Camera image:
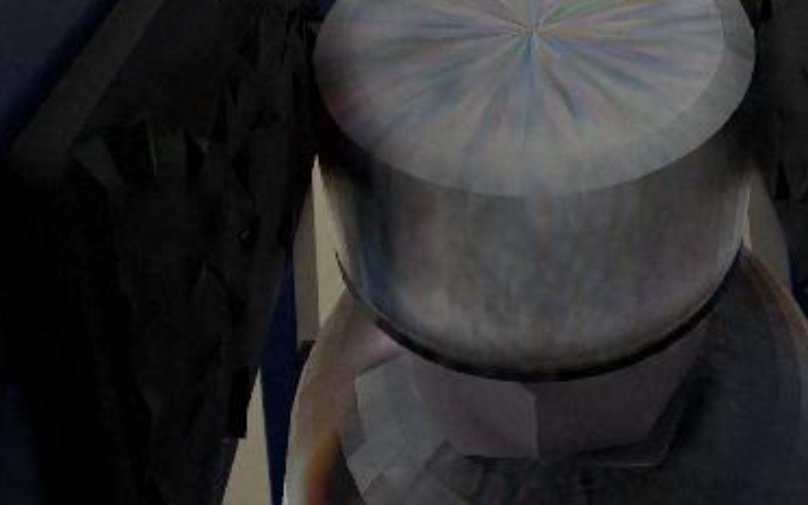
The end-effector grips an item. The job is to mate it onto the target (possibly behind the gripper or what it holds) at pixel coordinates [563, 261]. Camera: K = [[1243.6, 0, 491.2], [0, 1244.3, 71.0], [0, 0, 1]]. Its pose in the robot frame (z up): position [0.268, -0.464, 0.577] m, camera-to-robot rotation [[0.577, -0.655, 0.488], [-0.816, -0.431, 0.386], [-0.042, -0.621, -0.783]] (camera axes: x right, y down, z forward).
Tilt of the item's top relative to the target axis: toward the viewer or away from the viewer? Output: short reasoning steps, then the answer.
If it were straight, the item would be seen about 32° from end-on
It's seen about 43° from end-on
Its top leans 43 - 32 = 11° away from the viewer, so its lower end points toward the viewer
So: away
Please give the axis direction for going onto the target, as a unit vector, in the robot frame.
[0.00, 0.00, -1.00]
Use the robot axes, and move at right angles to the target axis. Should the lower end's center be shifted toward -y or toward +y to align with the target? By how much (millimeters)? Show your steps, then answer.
Move to the right ≈ 2.2 mm, along [0.56, -0.83, 0.00]
Move away from the viewer ≈ 6.1 mm, along [0.83, 0.56, 0.00]
y: 2.2 × -0.83 + 6.1 × 0.56 = 1.6 mm
So: 1.6 mm +y
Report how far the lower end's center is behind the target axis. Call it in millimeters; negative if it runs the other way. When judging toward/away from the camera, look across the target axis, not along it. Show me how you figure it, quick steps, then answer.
Lower end at (536, 213), target at (563, 261)
Gap along the axis ≈ 18.1 mm
Pushed straight on, it lands at (539, 320)
Its miss has a component of 59.1 px toward the viewer
Scale that way ≈ 9.77 px/mm
Offset = 59.1 / 9.77 = 6.0 mm
So: -6.0
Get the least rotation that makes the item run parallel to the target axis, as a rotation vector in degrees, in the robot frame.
[7, -9, 0]
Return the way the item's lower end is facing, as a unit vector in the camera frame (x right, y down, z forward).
[0.05, 0.76, 0.64]
